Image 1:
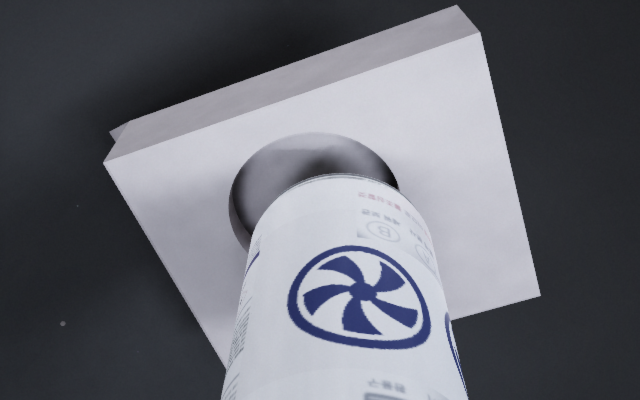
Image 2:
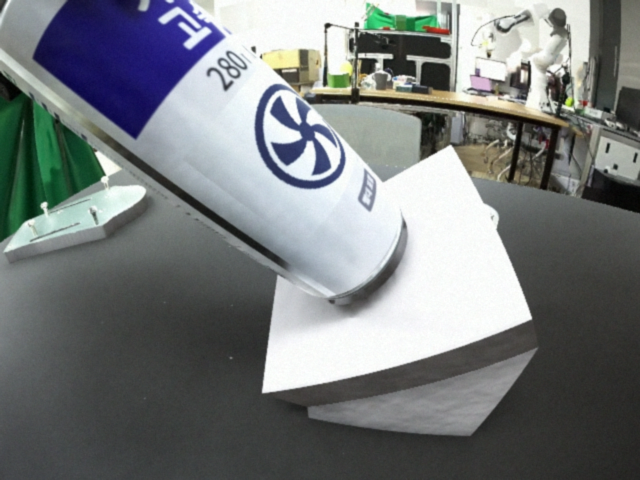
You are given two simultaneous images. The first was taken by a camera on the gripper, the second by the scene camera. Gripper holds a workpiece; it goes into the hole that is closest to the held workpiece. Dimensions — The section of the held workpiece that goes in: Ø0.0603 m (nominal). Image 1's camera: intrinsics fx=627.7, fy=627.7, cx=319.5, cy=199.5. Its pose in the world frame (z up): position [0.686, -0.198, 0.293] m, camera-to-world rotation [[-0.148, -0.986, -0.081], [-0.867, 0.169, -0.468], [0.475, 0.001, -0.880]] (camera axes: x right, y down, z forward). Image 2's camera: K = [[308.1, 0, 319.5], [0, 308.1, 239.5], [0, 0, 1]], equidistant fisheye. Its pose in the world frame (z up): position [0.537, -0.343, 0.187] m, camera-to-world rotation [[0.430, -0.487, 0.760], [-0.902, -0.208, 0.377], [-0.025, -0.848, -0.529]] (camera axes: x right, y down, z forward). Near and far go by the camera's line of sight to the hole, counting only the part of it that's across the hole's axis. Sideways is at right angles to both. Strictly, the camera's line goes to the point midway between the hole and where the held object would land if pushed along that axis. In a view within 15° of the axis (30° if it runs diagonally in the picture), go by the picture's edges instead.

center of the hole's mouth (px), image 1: [315, 211]
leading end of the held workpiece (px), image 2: [349, 243]
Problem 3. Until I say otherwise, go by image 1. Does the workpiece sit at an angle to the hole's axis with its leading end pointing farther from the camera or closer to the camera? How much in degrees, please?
closer, 1 degree
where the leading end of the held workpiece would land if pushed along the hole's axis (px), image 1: [339, 224]
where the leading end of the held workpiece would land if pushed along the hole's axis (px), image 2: [366, 258]
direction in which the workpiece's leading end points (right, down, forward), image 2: [0.66, 0.52, 0.54]
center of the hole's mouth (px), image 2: [355, 251]
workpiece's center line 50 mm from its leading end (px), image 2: [271, 177]
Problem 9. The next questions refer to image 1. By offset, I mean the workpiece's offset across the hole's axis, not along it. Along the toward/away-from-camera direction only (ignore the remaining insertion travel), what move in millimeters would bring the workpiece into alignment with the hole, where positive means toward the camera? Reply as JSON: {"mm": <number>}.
{"mm": 5.9}
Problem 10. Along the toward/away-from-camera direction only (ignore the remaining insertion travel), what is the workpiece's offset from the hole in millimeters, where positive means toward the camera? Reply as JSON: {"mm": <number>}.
{"mm": -5.9}
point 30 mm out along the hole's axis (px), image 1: [315, 261]
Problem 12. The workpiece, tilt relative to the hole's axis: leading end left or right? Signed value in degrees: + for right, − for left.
2
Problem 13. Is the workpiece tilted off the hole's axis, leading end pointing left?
no
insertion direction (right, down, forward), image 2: [0.64, 0.54, 0.55]
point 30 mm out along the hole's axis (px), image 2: [319, 217]
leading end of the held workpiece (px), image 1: [340, 247]
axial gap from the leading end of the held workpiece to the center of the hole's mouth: 0.0143 m
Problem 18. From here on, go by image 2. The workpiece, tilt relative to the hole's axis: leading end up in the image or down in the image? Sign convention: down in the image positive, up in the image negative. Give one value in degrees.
-2
